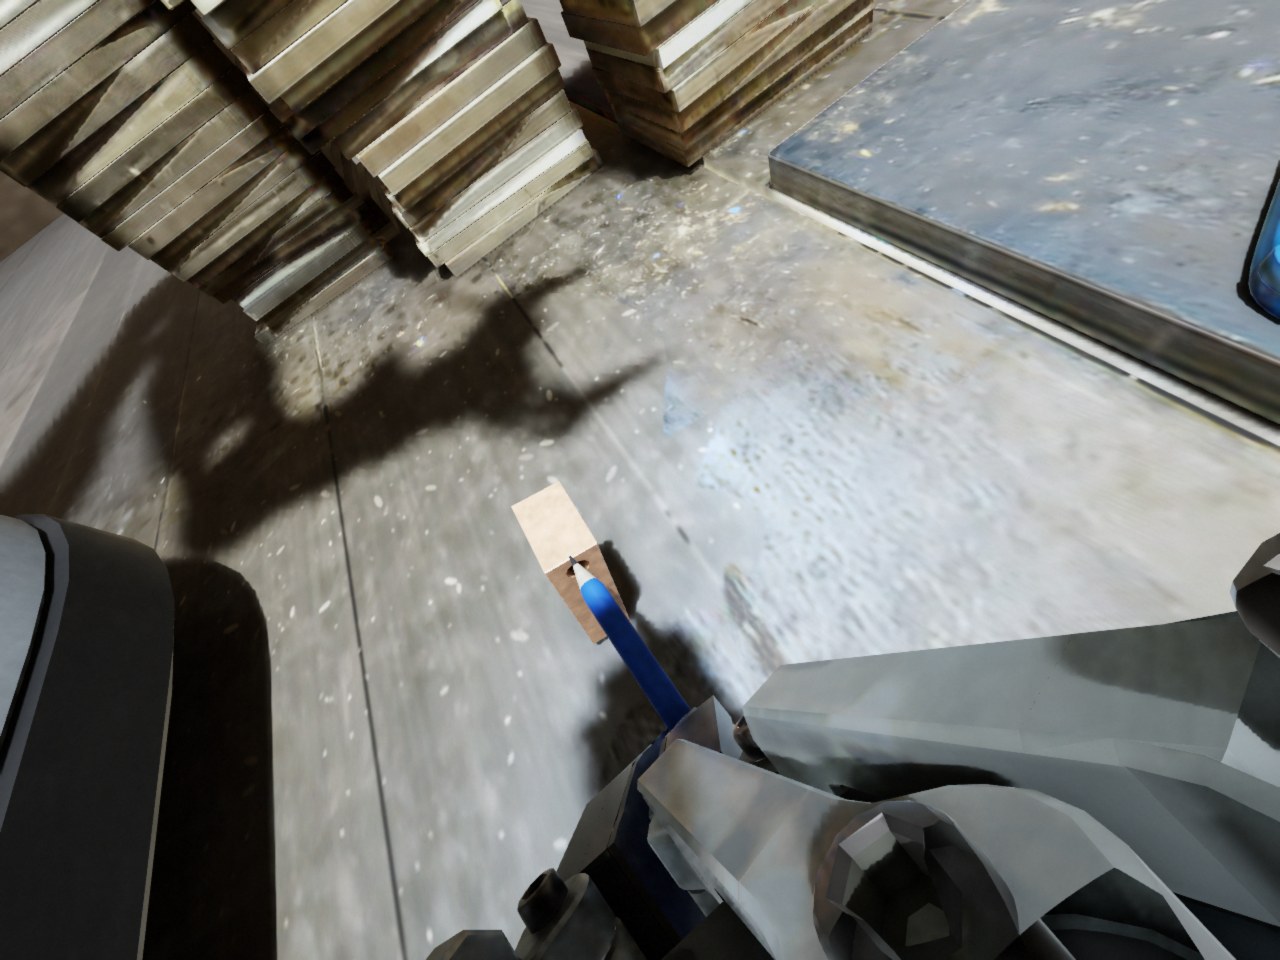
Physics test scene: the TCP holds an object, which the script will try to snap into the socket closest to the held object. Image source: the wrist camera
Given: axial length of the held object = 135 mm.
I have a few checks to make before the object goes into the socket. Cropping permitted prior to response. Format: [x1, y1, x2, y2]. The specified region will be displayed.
[500, 520, 650, 670]
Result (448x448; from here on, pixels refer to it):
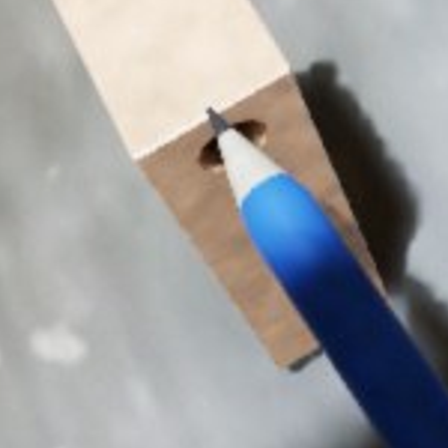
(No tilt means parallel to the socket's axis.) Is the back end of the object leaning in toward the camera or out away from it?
away
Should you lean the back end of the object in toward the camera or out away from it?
toward
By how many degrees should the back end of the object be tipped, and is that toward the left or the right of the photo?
4°, toward the left.
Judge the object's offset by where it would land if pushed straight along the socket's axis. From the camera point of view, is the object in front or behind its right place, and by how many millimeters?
In front, 9.7 mm
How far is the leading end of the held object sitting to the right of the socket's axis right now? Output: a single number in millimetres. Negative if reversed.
-0.4
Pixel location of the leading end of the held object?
[208, 109]
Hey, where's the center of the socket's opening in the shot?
[233, 146]
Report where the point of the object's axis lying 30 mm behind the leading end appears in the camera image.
[362, 338]
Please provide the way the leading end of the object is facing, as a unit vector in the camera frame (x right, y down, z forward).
[-0.57, -0.63, 0.53]
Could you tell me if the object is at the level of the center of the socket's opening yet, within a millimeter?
yes
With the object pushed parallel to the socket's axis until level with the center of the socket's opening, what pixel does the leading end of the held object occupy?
[207, 108]
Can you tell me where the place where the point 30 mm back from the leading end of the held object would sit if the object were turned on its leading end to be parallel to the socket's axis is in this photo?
[341, 348]
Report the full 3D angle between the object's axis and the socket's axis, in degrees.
5°
